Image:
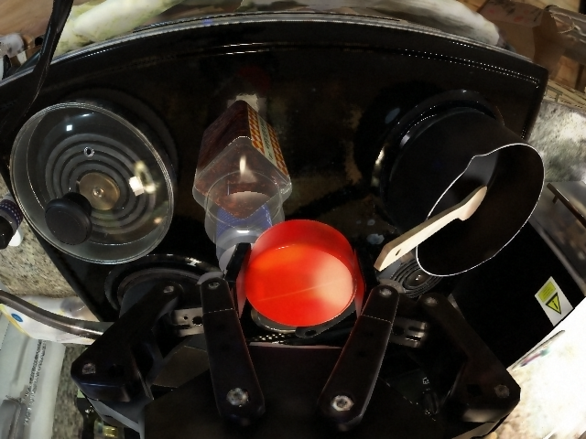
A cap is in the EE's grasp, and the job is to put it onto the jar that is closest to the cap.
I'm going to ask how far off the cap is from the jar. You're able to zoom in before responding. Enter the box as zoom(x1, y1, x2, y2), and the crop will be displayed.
zoom(130, 110, 440, 420)
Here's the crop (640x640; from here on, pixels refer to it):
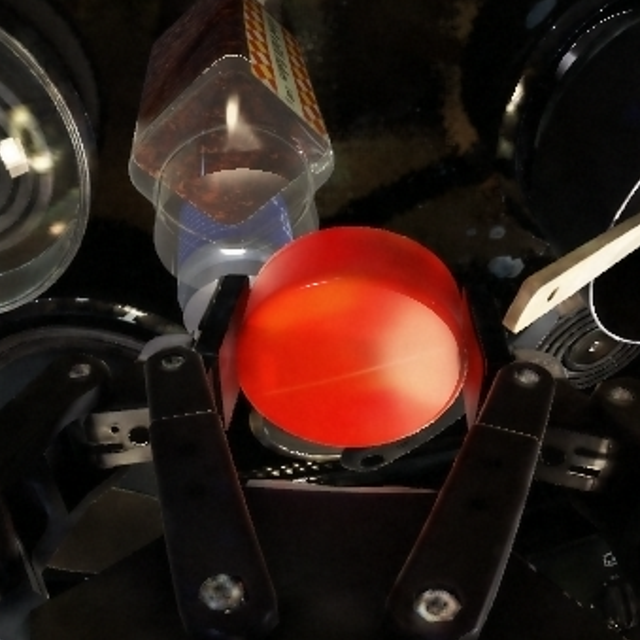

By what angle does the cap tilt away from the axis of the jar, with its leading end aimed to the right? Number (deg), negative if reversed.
13

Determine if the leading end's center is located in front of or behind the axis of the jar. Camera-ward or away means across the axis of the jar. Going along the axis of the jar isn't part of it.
Behind

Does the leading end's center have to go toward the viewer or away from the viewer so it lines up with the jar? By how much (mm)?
Toward, 3 mm

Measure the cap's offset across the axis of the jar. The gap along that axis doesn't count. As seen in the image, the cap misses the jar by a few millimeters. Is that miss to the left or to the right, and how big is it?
To the right, 28 mm

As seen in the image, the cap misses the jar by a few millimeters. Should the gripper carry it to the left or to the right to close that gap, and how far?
To the left, 28 mm

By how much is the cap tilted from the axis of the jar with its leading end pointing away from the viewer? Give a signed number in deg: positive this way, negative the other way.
14

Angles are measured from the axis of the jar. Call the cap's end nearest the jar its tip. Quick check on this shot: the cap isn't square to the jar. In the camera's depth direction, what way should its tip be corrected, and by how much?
Toward the camera, 14°
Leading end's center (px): (354, 317)
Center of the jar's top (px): (237, 237)
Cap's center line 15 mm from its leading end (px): (352, 353)
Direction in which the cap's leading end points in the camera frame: [0.06, -0.47, 0.88]
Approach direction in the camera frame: [-0.18, -0.64, 0.74]
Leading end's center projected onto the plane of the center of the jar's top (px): (330, 227)
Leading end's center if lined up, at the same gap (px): (246, 330)
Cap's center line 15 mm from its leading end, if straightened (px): (367, 362)
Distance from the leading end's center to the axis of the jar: 29 mm
